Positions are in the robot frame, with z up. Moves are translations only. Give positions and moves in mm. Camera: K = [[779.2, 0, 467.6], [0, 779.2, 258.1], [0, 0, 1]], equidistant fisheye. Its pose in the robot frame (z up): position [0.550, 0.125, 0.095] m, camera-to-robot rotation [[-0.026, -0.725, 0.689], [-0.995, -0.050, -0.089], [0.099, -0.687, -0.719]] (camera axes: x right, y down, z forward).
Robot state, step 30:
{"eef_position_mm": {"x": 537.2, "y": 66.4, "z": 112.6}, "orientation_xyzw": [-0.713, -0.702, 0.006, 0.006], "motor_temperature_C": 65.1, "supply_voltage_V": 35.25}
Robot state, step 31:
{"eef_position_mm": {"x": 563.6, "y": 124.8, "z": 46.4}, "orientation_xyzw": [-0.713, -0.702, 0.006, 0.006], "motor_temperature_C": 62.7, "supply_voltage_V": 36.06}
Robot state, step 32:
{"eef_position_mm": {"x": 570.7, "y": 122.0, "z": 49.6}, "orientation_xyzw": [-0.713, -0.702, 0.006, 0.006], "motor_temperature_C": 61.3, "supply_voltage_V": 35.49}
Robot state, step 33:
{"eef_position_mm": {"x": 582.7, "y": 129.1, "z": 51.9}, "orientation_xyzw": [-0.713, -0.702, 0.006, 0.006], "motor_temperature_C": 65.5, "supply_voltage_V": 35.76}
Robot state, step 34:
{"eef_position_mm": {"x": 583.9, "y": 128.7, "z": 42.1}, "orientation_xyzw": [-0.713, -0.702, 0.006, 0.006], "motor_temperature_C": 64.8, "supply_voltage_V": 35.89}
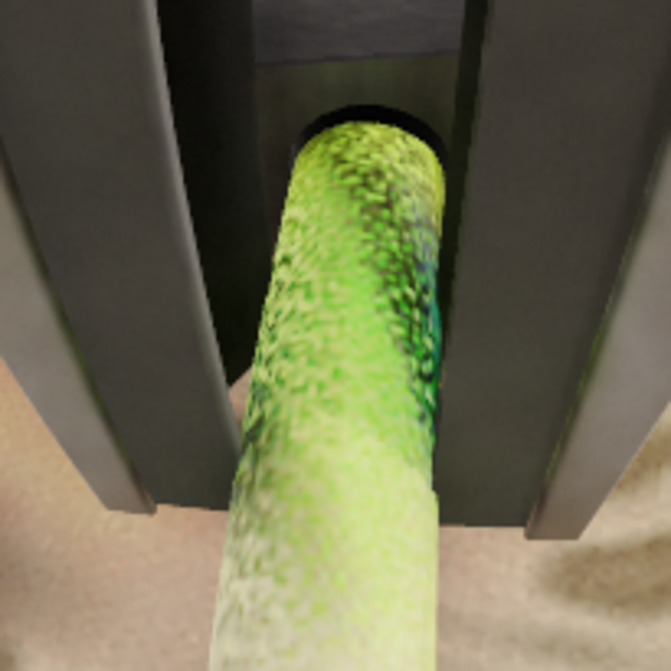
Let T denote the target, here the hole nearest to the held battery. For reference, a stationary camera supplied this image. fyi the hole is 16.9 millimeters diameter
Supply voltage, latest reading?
35.89 V
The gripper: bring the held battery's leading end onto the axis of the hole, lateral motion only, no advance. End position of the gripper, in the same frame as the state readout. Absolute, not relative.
{"x": 583.9, "y": 128.8, "z": 39.4}
